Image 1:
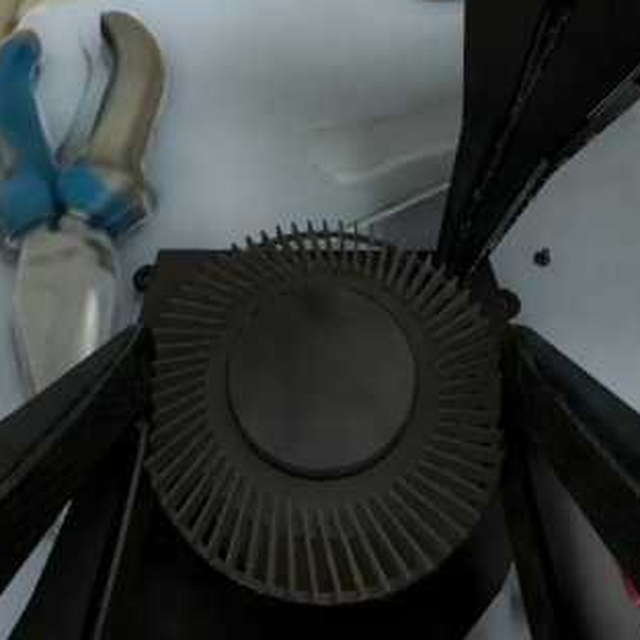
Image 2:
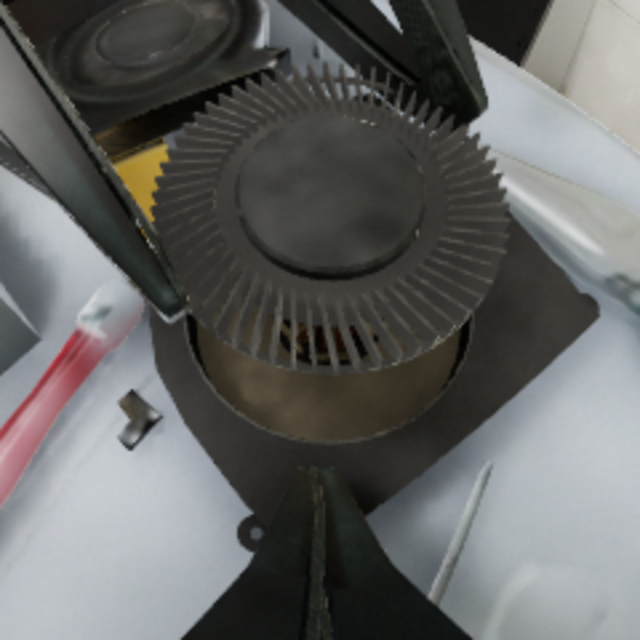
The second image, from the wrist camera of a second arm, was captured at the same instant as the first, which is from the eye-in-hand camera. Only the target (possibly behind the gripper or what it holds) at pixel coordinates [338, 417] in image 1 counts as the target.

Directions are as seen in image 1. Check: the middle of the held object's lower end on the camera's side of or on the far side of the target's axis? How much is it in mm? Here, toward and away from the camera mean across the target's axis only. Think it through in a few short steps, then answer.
Image 1: lower end at (321, 381), target at (338, 417)
Image 2: lower end at (330, 202), target at (329, 297)
Let g be the gap along the axis, d the offset away from image 1's camera, and s the offset to the right in image 1
s ≈ -2.6 mm
In image 1 it looks 5.6 mm out along the axis: 0.3 g + 0.95 d + 0.03 s = 5.6
In image 2 it looks 15.8 mm out along the axis: 0.43 g - 0.65 d - 0.63 s = 15.8
Solving: g = 28.4 mm, d = -3.0 mm
Final answer: Camera's side, 3.0 mm
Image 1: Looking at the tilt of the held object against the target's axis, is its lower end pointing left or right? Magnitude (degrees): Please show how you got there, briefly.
Lower end at (321, 381)
10 mm back along its center line: (320, 354)
If it were straight, that would be at (319, 356)
The difference has a component of 1.1 px right
At about 6.51 px/mm, that's 1.1 / 6.51 = 0.2 mm
Its upper end leans asin(0.2 / 10) = 1° that way, so its lower end points left
Final answer: Left, 1 degree
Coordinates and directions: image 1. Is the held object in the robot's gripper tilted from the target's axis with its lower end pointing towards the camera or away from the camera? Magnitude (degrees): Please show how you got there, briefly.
Lower end at (321, 381)
10 mm back along its center line: (320, 354)
If it were straight, that would be at (319, 356)
The difference has a component of 1.9 px away from the camera
At about 6.38 px/mm, that's 1.9 / 6.38 = 0.3 mm
Its upper end leans asin(0.3 / 10) = 2° that way, so its lower end points towards the camera
Final answer: Towards, 2 degrees
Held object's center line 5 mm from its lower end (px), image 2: (331, 185)
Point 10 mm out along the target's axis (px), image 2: (329, 274)
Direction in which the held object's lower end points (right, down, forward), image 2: [0.06, 0.38, 0.92]
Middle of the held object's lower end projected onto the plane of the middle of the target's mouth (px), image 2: (329, 280)
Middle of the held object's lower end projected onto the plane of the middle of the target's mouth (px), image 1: (327, 433)
